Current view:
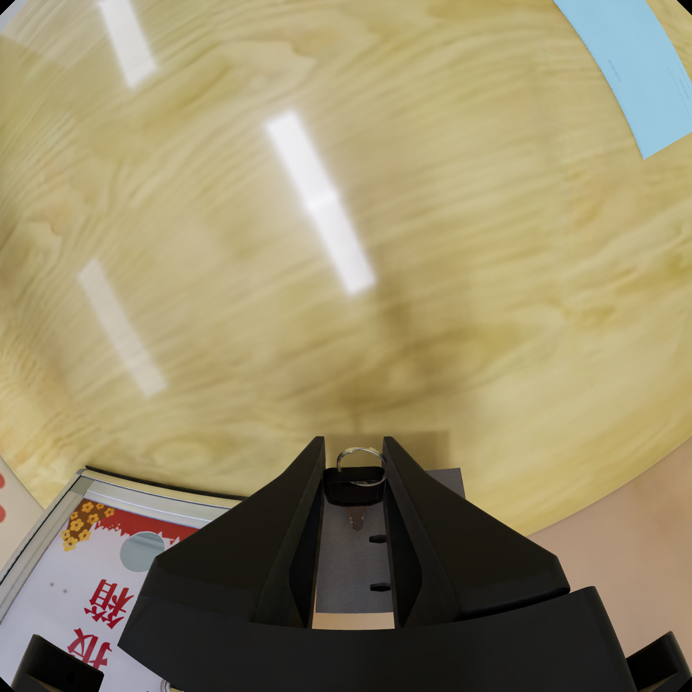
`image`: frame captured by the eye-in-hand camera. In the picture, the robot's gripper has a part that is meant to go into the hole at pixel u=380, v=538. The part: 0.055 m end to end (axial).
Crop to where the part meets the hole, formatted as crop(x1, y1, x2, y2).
crop(290, 490, 420, 620)
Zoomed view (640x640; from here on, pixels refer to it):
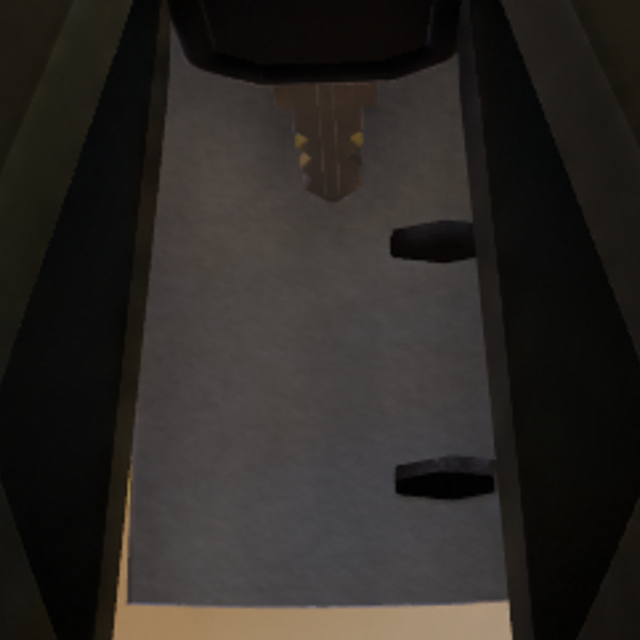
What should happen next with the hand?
Tilt the part's rear end 12° toward the bottom of the picture, pivoting on its leading end. Shift the part 9.9 mm to the right and 3.0 mm toward the bottom of the picture. Then slide it straight in.
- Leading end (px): (333, 196)
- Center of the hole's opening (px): (445, 241)
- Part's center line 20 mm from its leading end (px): (325, 88)
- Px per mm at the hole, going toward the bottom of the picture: 10.3
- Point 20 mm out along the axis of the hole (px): (456, 190)
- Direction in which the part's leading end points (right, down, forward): [0.06, 0.84, 0.54]
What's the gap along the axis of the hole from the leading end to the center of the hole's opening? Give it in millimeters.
Can't tell exactly when looking along the axis: roughly 1 to 17 mm. A look from the side would help.
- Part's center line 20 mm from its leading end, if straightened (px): (328, 136)
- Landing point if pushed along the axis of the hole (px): (334, 214)
